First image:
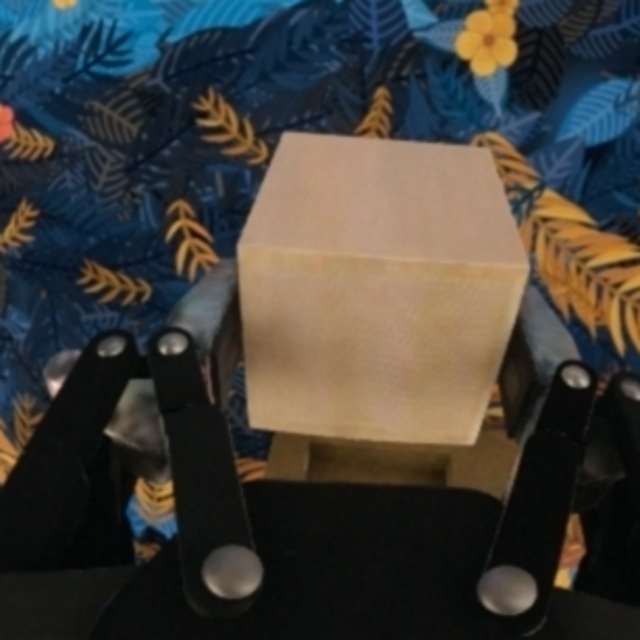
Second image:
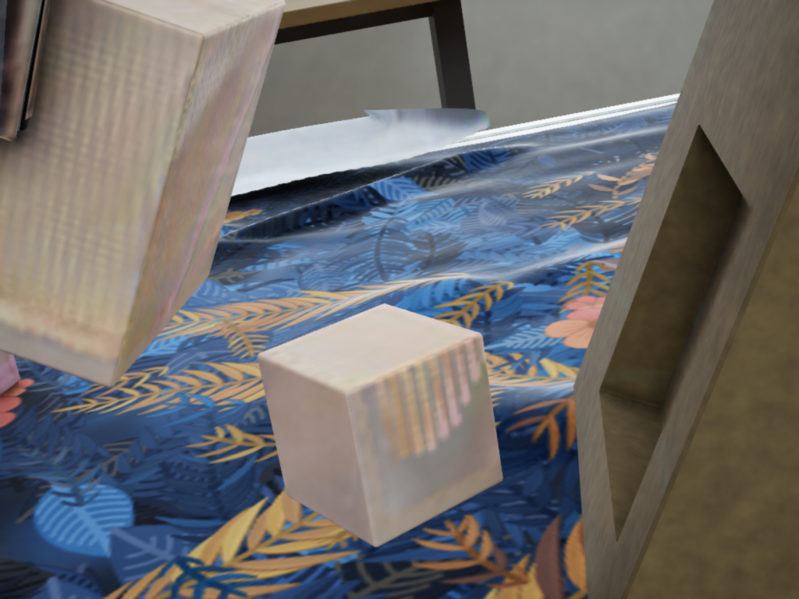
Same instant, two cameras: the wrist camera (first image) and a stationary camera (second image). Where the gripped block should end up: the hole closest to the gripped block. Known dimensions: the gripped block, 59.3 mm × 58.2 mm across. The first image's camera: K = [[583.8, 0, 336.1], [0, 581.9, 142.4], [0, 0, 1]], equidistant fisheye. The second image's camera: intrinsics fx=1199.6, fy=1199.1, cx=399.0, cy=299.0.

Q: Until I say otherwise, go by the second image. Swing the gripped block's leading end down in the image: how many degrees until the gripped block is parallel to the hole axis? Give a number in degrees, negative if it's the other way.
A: -2.4
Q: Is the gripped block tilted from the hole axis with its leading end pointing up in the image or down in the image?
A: down
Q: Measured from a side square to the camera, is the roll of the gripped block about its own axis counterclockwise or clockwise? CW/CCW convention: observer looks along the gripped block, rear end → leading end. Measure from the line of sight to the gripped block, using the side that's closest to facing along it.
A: clockwise
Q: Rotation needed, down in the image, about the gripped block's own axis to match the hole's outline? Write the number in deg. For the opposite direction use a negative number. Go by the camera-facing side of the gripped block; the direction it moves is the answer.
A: 1.5
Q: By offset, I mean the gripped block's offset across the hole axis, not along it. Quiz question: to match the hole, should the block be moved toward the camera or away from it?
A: Away from it
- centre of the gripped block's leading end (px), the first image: (366, 363)
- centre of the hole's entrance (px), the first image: (376, 505)
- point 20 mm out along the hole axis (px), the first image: (381, 478)
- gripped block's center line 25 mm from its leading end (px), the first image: (374, 300)
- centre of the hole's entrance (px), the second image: (661, 316)
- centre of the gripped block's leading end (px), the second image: (207, 178)
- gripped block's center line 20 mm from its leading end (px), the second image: (97, 140)
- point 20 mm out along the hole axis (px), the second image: (555, 284)
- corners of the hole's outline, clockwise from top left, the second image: (698, 123), (751, 208), (616, 543), (599, 390)
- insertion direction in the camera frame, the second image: [0.96, 0.29, -0.01]
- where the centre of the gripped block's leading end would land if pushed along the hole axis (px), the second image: (674, 317)
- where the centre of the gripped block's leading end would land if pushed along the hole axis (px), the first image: (349, 510)
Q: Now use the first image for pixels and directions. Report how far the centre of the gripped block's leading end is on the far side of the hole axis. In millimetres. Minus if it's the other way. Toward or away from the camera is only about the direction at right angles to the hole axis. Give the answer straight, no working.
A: -4.2
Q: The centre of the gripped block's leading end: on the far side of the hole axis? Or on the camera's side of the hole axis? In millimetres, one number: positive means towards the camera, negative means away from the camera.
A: 4.2
